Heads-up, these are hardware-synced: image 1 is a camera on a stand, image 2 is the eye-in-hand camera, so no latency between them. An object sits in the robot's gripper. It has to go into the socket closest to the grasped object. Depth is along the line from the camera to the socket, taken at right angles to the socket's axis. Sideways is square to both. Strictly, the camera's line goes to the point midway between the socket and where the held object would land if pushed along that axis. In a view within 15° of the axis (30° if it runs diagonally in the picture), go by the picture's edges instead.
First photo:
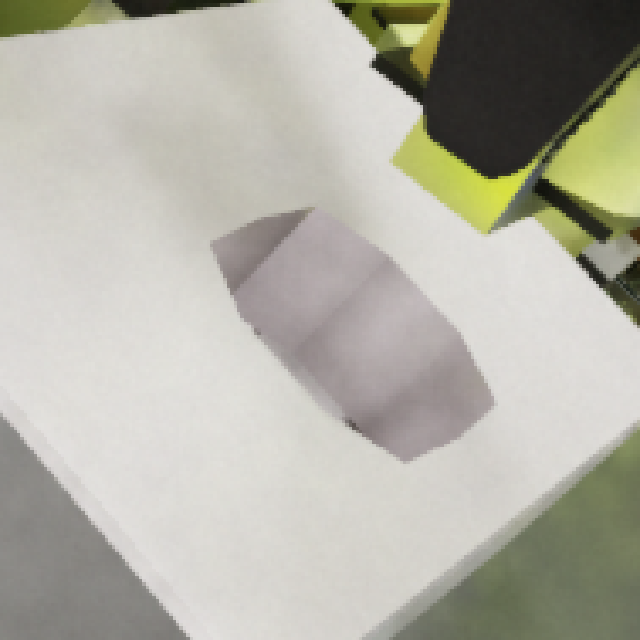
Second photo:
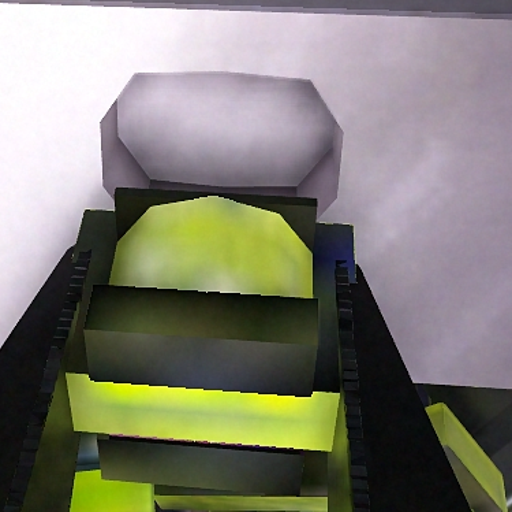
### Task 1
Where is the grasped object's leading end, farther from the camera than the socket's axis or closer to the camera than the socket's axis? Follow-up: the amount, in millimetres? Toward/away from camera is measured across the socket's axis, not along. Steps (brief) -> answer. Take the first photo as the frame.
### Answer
The first photo: leading end at (502, 174), socket at (358, 326)
The second photo: leading end at (216, 246), socket at (219, 160)
Let g be the gap along the axis, d the offset away from the first photo's camera, and s the offset downward in the first photo
s ≈ -0.4 mm
In the first photo it looks 13.7 mm out along the axis: 0.91 g + 0.41 d = 13.7
In the second photo it looks 0.7 mm across the axis (right is positive): -0.98 d - 0.22 s = 0.7
Solving: g = 15.3 mm, d = -0.6 mm
Answer: 0.6 mm closer
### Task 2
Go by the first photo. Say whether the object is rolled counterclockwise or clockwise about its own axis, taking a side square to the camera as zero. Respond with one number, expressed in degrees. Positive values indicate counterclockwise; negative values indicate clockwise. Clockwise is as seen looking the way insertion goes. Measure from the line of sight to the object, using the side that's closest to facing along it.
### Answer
-11
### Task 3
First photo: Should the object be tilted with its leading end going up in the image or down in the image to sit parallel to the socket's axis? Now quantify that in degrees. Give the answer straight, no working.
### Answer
9° up
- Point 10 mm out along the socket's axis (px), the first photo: (454, 230)
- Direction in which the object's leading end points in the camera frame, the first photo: [-0.47, 0.77, 0.43]
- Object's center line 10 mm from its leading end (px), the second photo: (208, 329)
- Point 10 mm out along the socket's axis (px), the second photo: (213, 211)
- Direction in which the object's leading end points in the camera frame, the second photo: [0.11, -0.65, 0.75]
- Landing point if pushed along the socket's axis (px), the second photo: (225, 163)
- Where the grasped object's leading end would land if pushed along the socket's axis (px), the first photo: (351, 324)
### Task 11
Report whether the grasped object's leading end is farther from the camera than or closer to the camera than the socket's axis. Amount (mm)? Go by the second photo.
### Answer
0.3 mm farther
